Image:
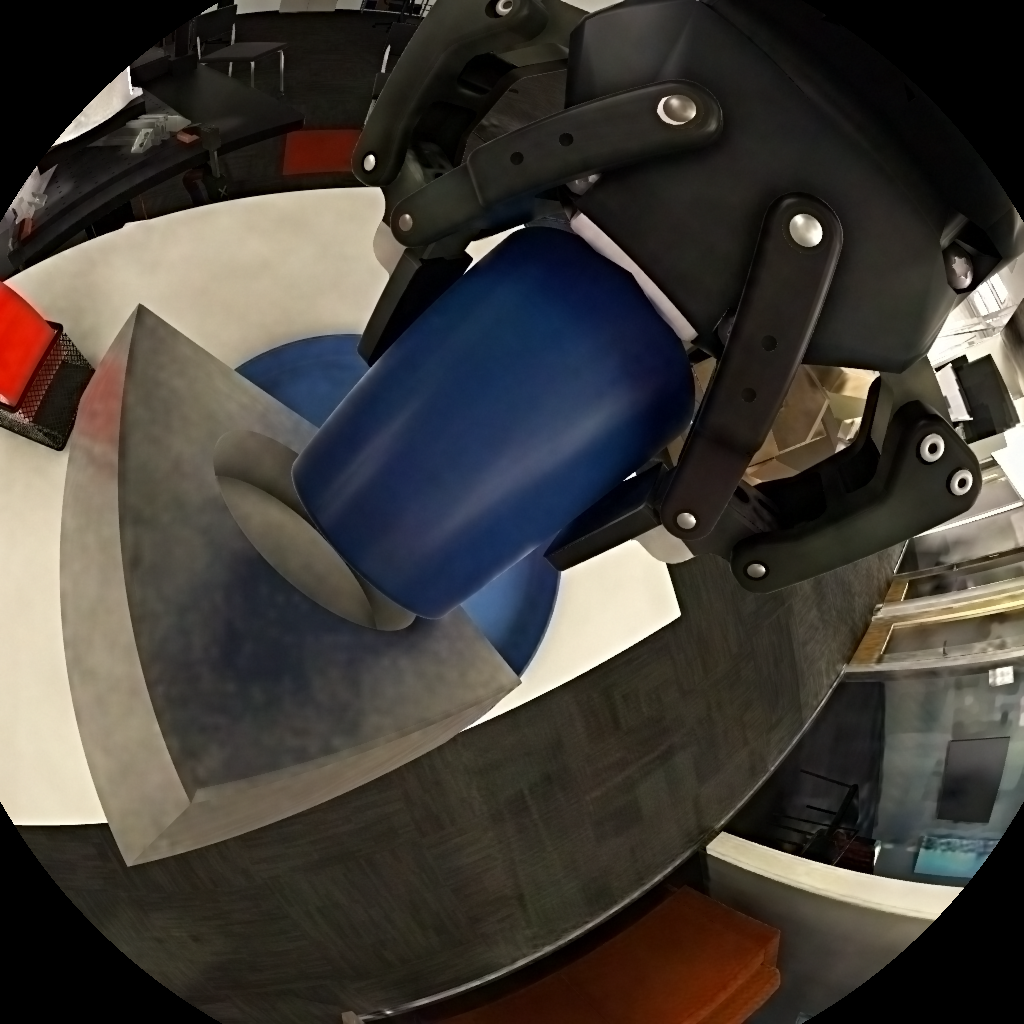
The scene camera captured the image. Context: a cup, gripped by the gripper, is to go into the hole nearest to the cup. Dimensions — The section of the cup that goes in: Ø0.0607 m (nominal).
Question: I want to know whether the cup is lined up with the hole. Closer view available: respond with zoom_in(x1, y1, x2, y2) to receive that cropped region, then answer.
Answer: zoom_in(80, 240, 650, 810)
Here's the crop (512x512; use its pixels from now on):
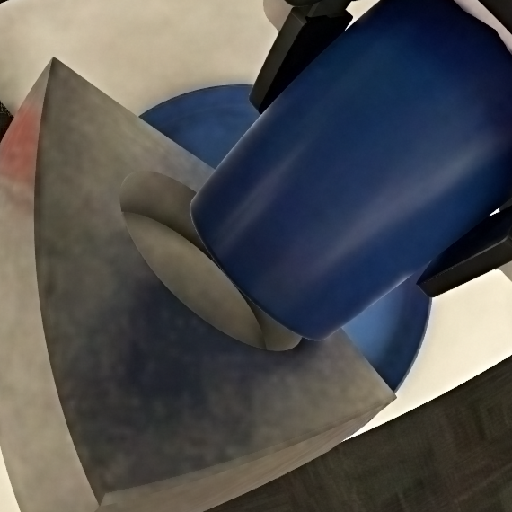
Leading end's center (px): (258, 269)
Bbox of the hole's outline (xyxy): [120, 171, 302, 350]
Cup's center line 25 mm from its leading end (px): (318, 211)
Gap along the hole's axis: 2.5 mm
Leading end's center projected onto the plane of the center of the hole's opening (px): (253, 275)
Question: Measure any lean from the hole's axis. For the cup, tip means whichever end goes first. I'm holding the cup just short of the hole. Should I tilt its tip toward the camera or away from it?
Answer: Away from the camera.
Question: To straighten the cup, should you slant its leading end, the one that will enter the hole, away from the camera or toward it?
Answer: away
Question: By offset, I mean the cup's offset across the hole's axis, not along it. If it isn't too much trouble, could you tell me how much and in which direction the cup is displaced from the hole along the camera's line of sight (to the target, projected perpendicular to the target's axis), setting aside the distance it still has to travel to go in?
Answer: 7.5 mm away from the camera
